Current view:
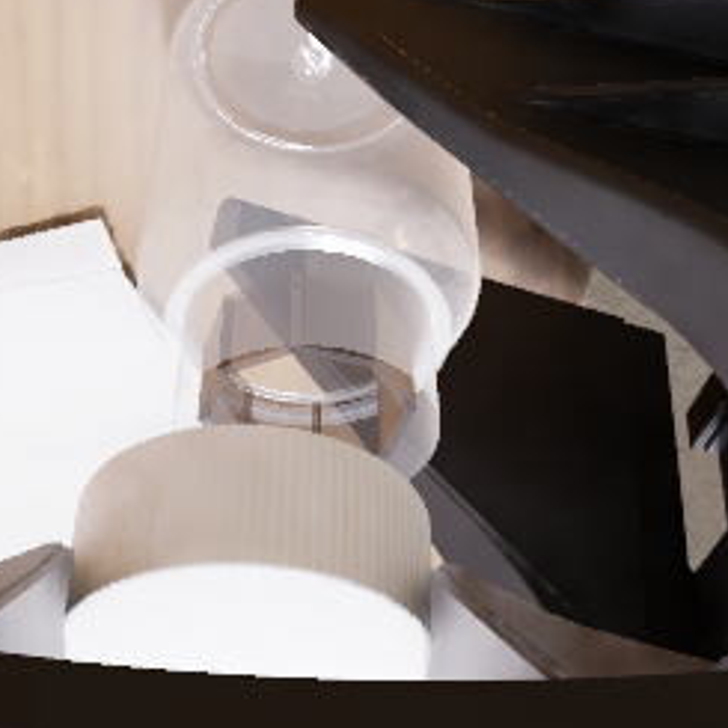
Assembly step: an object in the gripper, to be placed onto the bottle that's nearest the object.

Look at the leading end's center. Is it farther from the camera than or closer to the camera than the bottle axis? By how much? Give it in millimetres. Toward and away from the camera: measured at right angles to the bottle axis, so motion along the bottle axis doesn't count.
Closer, 9 mm
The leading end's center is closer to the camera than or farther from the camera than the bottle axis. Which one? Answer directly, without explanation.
Closer
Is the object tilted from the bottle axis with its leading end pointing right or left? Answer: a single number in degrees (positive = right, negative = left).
-0.1
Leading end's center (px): (252, 531)
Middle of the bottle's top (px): (305, 416)
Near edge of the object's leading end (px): (254, 422)
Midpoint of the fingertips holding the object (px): (239, 588)
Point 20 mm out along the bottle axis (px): (302, 544)
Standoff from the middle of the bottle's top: 25 mm
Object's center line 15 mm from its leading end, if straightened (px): (247, 645)
